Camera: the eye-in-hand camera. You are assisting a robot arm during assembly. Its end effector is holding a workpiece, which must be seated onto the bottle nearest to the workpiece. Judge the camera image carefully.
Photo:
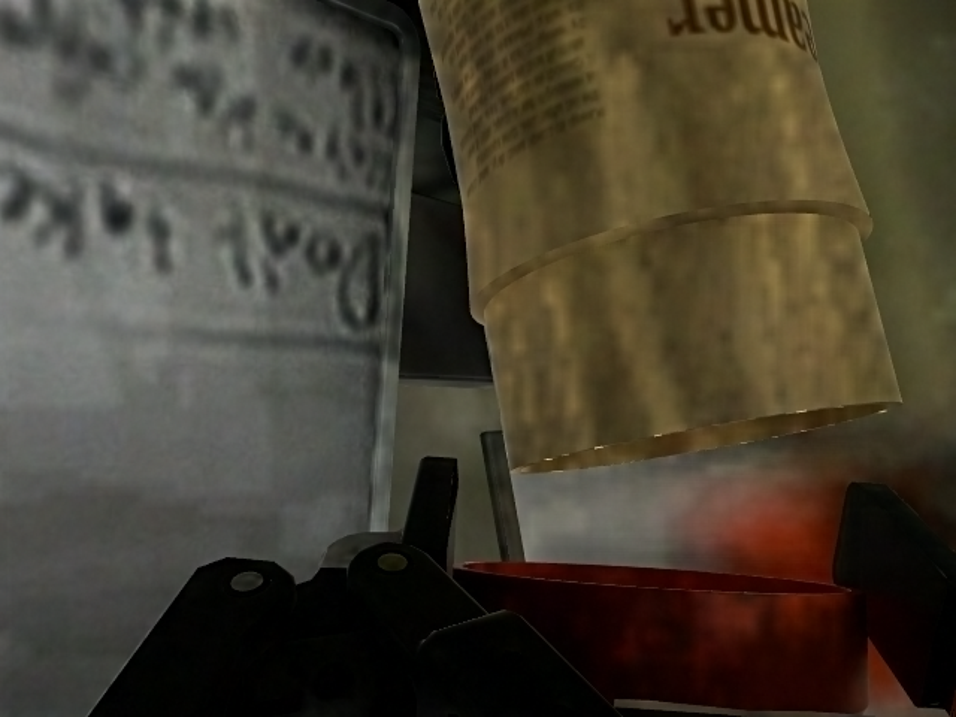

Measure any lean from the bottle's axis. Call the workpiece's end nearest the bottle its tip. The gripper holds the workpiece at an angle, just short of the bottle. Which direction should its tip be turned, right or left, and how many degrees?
Left, 12 degrees

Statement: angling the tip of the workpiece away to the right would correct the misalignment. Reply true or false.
false

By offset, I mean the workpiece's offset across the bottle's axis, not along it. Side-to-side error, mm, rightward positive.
-13 mm

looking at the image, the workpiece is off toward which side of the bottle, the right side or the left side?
the left side
